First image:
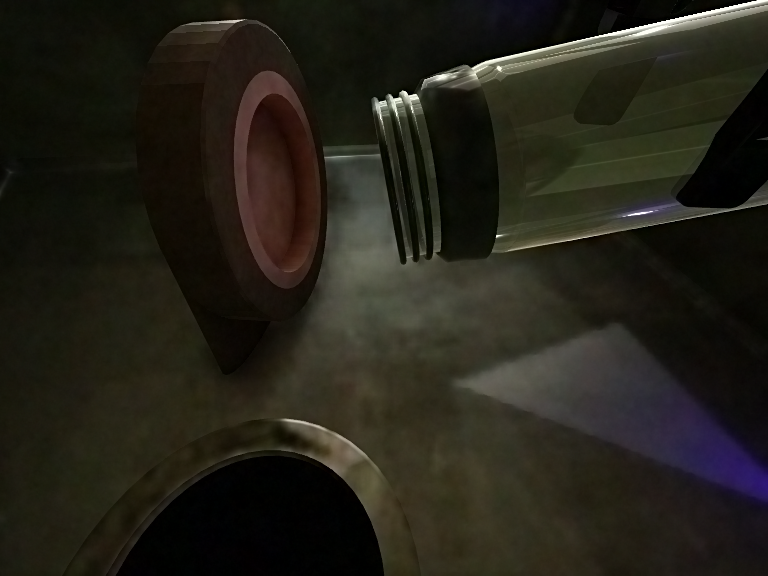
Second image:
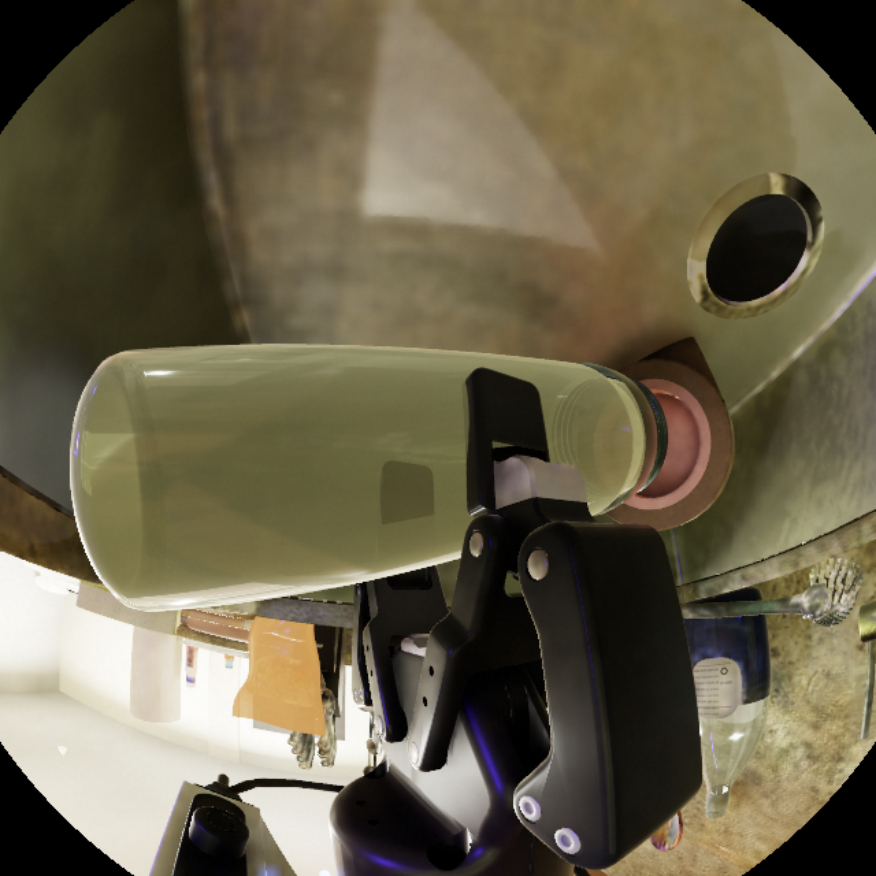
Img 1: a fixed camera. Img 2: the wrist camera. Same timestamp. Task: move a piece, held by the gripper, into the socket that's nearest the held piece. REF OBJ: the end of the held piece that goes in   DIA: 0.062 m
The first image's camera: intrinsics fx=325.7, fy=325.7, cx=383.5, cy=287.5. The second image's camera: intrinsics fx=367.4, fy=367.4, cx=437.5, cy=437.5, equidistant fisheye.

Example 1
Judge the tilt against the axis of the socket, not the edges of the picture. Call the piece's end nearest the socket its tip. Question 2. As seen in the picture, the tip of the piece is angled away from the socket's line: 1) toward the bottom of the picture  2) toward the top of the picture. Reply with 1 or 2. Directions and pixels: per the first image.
1
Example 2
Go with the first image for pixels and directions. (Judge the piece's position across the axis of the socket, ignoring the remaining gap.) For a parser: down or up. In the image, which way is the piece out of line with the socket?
up
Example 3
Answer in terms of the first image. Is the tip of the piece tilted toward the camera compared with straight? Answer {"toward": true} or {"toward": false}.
{"toward": true}
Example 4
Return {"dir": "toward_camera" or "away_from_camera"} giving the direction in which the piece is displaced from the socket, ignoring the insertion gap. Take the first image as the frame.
{"dir": "away_from_camera"}
